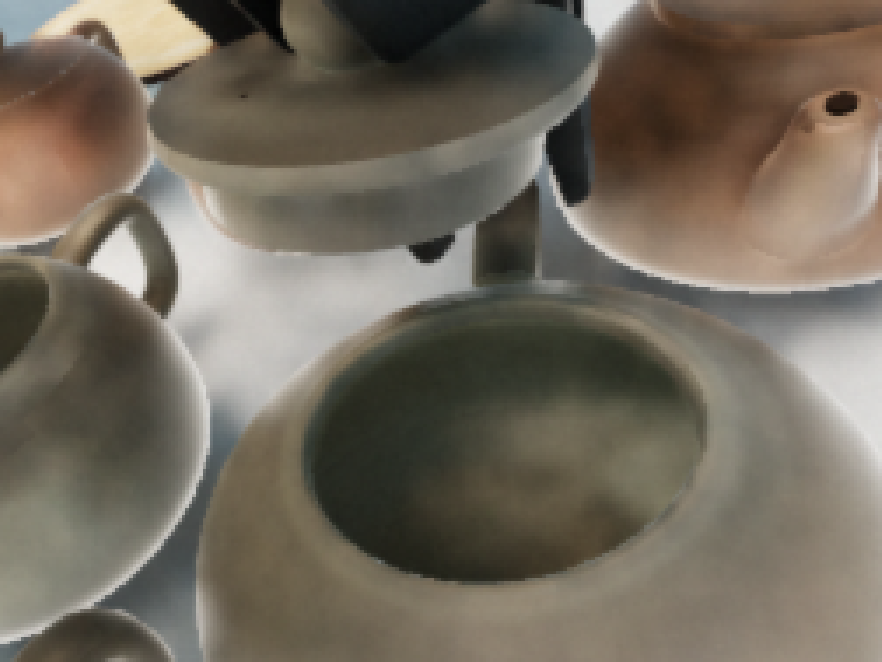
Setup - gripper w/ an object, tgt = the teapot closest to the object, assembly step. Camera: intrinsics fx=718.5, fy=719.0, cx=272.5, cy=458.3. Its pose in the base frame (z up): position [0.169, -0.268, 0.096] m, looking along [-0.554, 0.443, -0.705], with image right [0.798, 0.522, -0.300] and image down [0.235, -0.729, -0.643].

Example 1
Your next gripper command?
Tilt the object's back end 7 deg to the left and 3 deg nearer to the camera, pivoting on its leading end. Shift the object 7.2 mm to the right and 22.1 mm nearer to the camera. Then slide it straight in.
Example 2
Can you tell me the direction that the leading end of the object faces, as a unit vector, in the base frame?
[-0.08, -0.10, -0.99]
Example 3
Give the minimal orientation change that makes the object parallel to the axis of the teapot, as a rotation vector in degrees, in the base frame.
[6, -5, 0]
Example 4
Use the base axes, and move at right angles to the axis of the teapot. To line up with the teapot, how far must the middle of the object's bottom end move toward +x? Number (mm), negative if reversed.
+17.7
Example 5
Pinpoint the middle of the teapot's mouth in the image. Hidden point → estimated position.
(484, 420)
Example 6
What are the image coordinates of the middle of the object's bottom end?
(367, 169)
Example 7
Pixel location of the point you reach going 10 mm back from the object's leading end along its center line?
(359, 72)
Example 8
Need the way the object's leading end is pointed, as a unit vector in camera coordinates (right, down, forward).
[0.18, 0.69, 0.70]
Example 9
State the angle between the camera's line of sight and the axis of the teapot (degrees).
43
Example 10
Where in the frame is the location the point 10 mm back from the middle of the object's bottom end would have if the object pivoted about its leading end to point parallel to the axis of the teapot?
(347, 77)
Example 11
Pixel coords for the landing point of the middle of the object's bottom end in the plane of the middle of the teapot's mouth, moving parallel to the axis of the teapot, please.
(399, 310)
